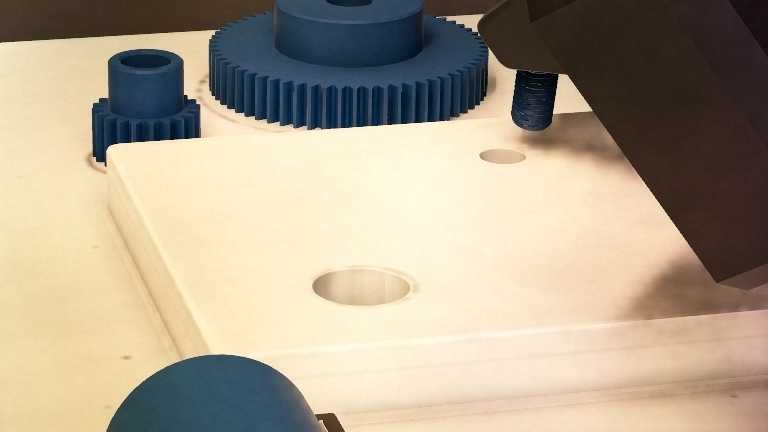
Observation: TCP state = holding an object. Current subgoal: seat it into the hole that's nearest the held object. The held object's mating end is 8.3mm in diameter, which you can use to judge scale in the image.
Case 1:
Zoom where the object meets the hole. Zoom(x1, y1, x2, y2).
zoom(430, 20, 620, 210)
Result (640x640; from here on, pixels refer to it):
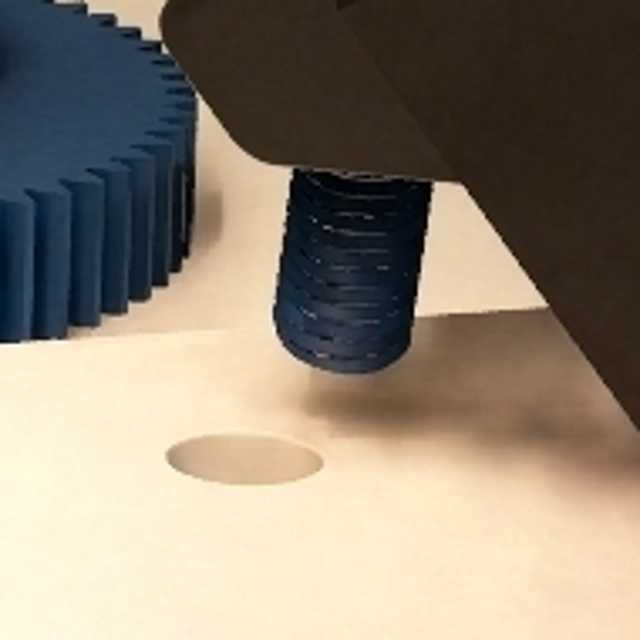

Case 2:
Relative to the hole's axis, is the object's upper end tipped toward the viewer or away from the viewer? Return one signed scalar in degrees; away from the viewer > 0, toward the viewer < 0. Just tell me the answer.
-18

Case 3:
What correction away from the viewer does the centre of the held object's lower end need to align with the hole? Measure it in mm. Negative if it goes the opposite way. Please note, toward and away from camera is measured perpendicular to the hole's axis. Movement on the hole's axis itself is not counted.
-6.3

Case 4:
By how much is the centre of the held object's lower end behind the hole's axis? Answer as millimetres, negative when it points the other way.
6.3

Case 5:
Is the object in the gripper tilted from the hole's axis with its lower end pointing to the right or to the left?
Left

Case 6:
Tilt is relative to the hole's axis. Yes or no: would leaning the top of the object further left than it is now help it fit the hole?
yes

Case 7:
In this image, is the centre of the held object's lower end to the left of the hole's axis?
No

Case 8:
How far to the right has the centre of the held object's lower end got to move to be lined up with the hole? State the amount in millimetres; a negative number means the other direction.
-5.3

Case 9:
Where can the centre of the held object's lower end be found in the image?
[340, 331]

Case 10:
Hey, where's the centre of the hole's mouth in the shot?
[244, 456]

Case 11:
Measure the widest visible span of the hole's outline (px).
154

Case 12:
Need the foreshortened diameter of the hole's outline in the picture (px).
52

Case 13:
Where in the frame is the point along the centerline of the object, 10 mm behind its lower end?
[360, 193]

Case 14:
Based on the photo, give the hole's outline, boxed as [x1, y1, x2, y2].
[168, 430, 322, 483]

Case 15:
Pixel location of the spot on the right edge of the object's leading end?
[412, 338]

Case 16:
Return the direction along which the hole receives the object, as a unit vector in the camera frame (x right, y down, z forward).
[-0.02, 0.93, 0.36]

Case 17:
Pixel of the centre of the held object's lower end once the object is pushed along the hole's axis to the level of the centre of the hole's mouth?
[336, 424]

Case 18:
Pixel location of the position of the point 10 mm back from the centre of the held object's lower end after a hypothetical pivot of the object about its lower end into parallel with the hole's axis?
[347, 168]
